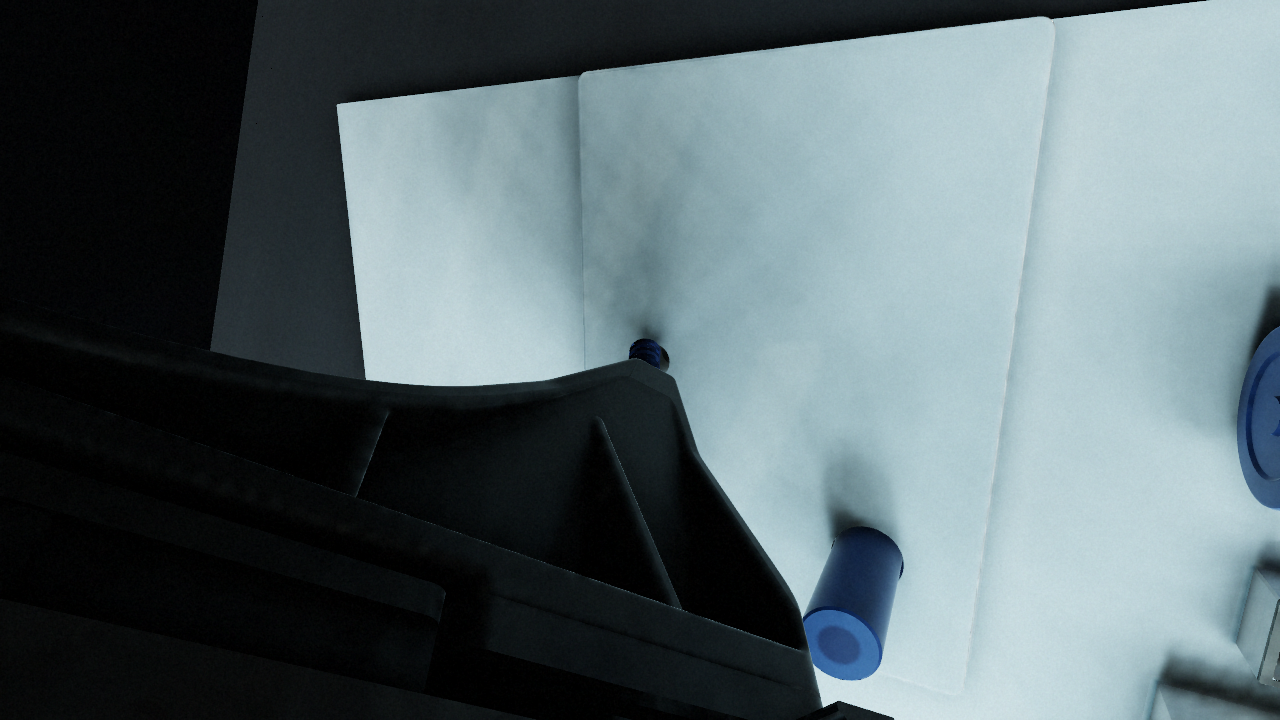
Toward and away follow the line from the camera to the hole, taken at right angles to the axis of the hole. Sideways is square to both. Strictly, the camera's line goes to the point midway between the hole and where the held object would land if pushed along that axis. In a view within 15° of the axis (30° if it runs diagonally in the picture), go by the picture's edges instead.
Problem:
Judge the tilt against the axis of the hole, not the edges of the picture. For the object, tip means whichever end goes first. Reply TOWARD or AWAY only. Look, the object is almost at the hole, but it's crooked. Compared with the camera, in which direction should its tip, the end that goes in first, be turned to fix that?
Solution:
TOWARD
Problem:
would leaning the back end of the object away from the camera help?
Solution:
yes
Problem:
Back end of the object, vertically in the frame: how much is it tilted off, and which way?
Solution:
32°, down
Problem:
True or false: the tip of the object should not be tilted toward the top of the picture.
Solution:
True
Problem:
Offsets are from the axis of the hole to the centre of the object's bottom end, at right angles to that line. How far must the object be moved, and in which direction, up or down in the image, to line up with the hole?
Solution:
3.4 mm down
